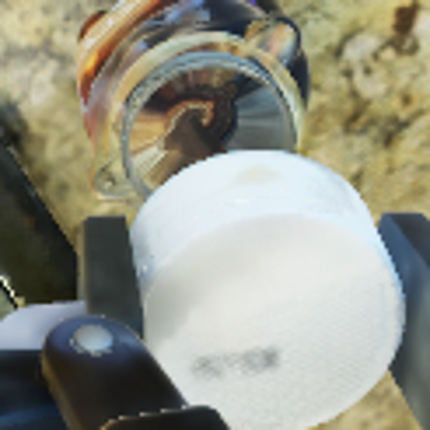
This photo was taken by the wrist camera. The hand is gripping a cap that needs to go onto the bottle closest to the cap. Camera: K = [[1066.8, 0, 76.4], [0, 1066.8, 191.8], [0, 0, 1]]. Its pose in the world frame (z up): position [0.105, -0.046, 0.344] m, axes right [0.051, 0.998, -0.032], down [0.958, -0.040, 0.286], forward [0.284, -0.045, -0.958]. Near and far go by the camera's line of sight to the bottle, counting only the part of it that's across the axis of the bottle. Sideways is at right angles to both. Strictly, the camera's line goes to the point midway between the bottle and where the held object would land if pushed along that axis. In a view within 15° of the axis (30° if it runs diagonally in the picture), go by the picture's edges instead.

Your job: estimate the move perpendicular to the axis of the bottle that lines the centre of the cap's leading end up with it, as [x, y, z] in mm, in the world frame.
[-9.5, -2.5, 0.0]
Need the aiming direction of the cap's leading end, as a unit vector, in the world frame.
[-0.19, -0.04, -0.98]
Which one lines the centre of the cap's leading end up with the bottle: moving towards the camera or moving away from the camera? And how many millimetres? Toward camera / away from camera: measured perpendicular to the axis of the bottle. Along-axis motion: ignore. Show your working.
Leading end at (248, 264), bottle at (210, 148)
Gap along the axis ≈ 38.2 mm
Pushed straight on, it lands at (224, 195)
Its miss has a component of 48.6 px away from the camera
Scale that way ≈ 4.95 px/mm
Offset = 48.6 / 4.95 = 9.8 mm
Answer: towards, 9.8 mm
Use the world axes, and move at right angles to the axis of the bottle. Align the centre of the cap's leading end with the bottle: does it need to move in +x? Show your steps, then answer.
Move right ≈ 0.5 mm, along [-0.31, 0.95, 0.00]
Move away from the camera ≈ -9.8 mm, along [0.95, 0.31, 0.00]
x: 0.5 × -0.31 + -9.8 × 0.95 = -9.5 mm
Answer: no
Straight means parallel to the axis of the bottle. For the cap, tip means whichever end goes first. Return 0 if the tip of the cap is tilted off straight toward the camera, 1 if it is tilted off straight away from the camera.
0
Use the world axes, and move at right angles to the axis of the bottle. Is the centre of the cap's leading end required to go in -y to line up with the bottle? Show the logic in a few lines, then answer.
Move right ≈ 0.5 mm, along [-0.31, 0.95, 0.00]
Move away from the camera ≈ -9.8 mm, along [0.95, 0.31, 0.00]
y: 0.5 × 0.95 + -9.8 × 0.31 = -2.6 mm
Answer: yes
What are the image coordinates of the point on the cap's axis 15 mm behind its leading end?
(264, 316)
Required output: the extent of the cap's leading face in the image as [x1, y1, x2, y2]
[121, 148, 375, 367]
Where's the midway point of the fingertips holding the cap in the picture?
(248, 261)
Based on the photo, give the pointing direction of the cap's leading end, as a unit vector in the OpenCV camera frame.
[-0.02, -0.46, 0.89]
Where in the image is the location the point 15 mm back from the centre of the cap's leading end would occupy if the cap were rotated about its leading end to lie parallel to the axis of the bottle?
(260, 299)
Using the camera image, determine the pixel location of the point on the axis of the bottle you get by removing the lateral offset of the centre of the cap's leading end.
(231, 208)
